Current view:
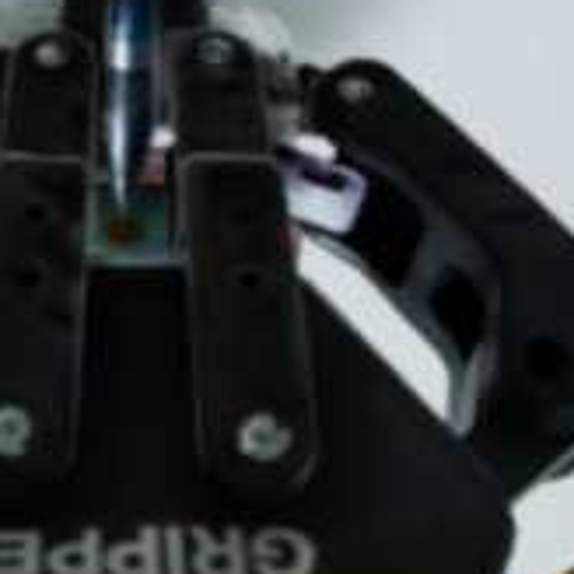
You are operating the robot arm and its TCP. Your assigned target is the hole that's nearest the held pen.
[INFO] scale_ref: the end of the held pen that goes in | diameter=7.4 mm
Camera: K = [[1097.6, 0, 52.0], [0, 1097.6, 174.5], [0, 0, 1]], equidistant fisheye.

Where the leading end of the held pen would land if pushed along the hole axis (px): (122, 231)
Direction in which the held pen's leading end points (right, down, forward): [0.02, 0.67, 0.74]
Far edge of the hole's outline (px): (125, 216)
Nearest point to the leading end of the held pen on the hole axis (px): (125, 214)
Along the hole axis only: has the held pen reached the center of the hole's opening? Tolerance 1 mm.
No
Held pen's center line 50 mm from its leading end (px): (130, 28)
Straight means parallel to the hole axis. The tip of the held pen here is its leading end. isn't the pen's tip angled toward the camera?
no
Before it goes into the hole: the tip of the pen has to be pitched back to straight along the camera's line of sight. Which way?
Toward the lens
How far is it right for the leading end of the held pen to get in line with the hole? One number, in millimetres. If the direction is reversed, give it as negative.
0
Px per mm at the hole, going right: 4.8
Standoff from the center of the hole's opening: 5 mm
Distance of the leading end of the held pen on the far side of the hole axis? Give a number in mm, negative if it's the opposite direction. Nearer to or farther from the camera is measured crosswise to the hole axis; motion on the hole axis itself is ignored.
0
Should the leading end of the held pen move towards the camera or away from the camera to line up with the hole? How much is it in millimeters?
0 mm
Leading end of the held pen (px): (123, 214)
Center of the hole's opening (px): (124, 231)
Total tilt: 8 degrees
